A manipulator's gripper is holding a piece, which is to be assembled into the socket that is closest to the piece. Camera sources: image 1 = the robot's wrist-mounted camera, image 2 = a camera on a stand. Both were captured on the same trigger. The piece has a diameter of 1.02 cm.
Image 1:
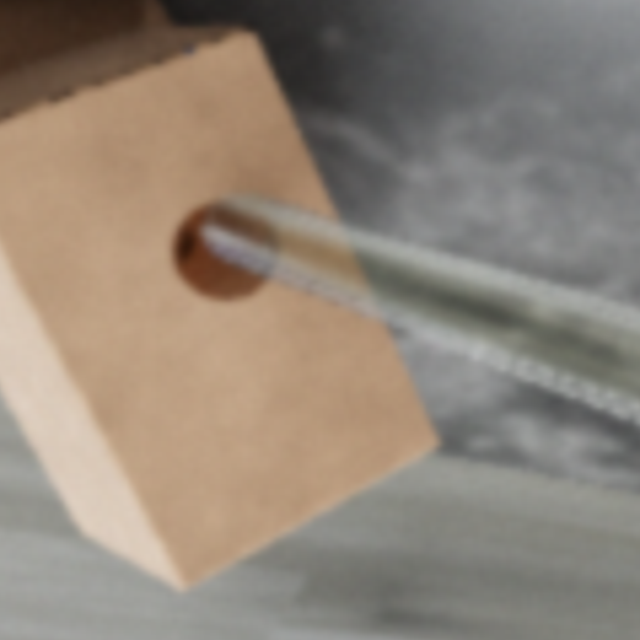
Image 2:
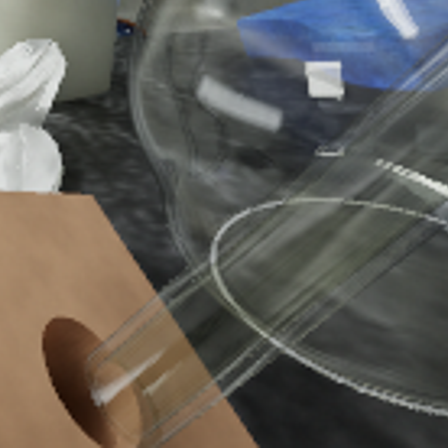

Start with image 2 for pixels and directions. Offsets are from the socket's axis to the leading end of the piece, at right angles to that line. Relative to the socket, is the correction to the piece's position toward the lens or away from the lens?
Toward the lens
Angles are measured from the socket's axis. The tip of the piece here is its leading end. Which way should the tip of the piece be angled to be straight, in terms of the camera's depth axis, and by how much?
Toward the camera, 2°
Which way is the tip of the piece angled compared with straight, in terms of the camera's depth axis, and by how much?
Away from the camera, 2°
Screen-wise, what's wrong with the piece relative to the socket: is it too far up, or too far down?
It's too far down on the screen.
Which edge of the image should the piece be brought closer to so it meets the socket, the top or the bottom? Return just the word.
top
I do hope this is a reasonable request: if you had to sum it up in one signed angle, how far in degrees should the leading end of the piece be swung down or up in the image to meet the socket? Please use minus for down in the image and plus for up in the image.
+3°
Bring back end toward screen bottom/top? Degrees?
Toward screen bottom, 3°
